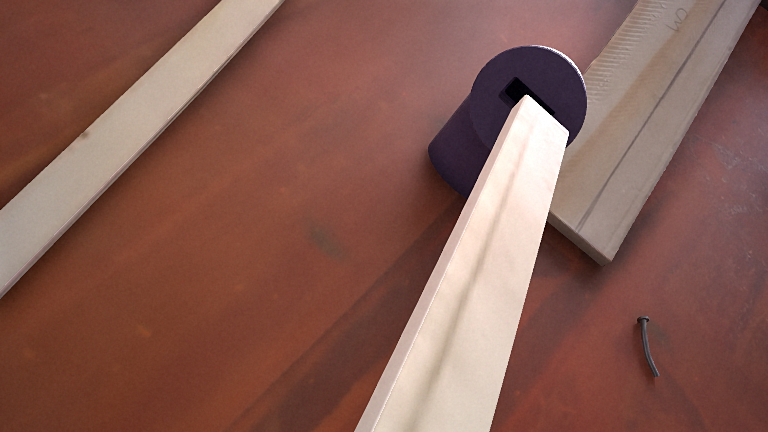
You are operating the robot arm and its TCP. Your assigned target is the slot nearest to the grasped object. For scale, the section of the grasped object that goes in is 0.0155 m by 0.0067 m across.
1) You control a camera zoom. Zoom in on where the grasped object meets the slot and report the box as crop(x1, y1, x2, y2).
crop(470, 60, 610, 200)
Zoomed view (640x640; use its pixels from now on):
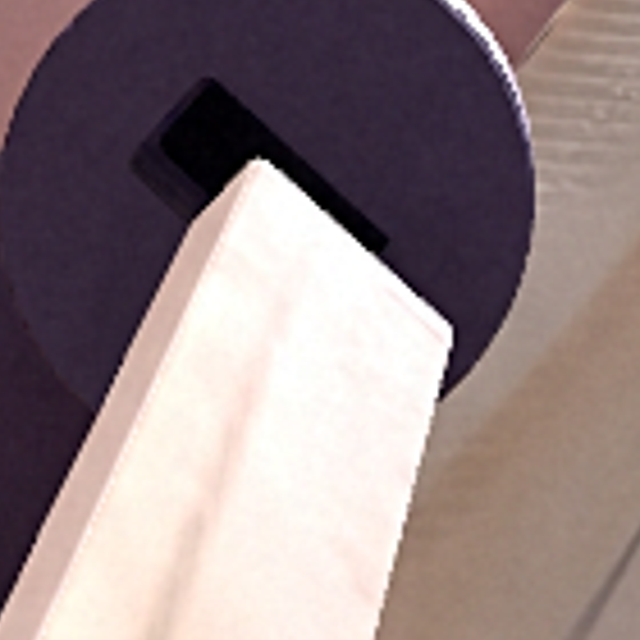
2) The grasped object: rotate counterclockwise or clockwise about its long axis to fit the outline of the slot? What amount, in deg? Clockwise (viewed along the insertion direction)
counterclockwise, 0.7°
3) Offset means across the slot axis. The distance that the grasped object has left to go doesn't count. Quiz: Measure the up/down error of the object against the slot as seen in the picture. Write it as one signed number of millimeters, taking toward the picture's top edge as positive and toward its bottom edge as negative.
-2.2 mm
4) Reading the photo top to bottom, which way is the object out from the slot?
Toward the bottom
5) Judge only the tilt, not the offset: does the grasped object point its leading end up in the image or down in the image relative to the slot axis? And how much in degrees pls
up, 11.8°
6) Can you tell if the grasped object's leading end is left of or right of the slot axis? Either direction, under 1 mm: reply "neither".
right
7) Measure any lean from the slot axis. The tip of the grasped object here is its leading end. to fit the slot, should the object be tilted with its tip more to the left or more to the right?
left
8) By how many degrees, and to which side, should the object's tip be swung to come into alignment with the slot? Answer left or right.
3.0 degrees, left
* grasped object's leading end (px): (322, 278)
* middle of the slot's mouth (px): (260, 206)
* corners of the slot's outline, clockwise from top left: (207, 69), (401, 249), (312, 341), (121, 163)
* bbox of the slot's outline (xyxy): [121, 69, 401, 341]
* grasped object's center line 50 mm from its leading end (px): (198, 609)
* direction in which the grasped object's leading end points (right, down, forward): [0.29, -0.40, 0.87]
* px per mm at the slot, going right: 15.9
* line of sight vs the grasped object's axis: 18.2°
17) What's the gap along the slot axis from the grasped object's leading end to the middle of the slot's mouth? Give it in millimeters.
Unclear from nearly end-on: about 2 to 26 mm. A side view would settle it.
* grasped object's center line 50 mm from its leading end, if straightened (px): (264, 387)
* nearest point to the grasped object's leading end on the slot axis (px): (233, 237)
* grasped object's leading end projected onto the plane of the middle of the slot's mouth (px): (340, 243)
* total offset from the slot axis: 5.6 mm
